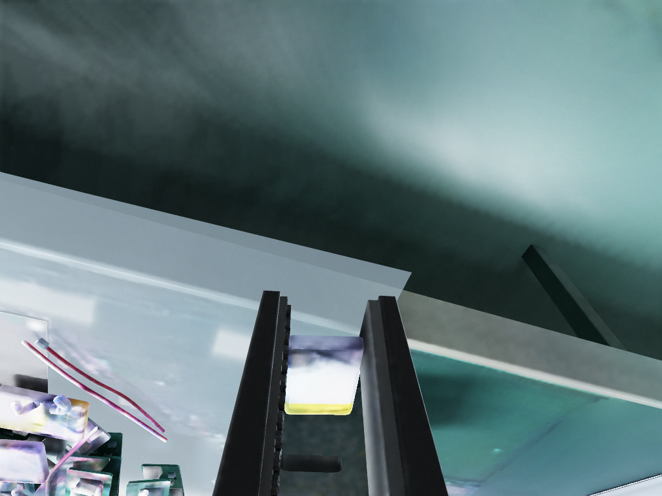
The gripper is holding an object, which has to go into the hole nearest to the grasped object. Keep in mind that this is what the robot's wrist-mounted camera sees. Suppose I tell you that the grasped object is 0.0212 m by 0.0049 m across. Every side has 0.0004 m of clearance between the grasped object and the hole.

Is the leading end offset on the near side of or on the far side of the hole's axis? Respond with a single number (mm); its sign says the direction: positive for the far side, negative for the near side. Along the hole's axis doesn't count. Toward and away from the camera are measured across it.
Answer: 3

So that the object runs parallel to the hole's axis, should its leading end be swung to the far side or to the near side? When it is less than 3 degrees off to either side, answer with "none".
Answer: none

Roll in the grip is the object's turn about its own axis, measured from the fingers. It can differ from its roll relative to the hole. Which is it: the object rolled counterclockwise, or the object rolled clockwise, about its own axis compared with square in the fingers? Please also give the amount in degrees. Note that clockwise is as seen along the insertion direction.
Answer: 1 degree counterclockwise

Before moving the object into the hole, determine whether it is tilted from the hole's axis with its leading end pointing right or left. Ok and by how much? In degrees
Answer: 0 degrees

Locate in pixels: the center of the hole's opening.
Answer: (310, 463)

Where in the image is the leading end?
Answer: (317, 409)

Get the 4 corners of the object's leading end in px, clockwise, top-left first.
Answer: (284, 402), (349, 403), (351, 416), (284, 416)

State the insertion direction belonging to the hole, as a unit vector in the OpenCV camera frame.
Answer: [-0.10, 0.82, 0.56]

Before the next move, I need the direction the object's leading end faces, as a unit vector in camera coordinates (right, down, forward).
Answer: [-0.09, 0.81, 0.58]

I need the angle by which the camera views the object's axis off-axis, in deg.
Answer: 32

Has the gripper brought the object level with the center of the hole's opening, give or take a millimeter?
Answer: No

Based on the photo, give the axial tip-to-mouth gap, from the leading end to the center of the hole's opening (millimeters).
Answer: 26

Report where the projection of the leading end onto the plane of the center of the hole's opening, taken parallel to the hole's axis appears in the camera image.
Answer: (311, 453)

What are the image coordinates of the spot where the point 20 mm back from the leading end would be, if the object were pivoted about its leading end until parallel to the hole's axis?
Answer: (323, 368)
